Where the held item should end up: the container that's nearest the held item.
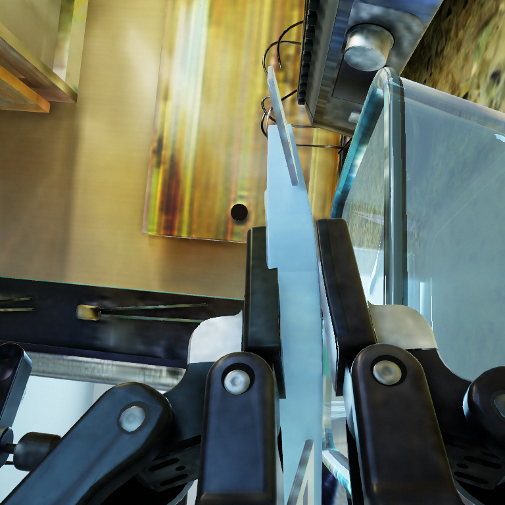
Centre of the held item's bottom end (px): (301, 334)
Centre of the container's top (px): (342, 293)
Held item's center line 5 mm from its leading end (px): (290, 334)
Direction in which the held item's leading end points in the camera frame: [1.00, -0.04, -0.06]
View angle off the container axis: 81°
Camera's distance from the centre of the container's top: 21.4 cm
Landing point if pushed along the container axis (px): (343, 338)
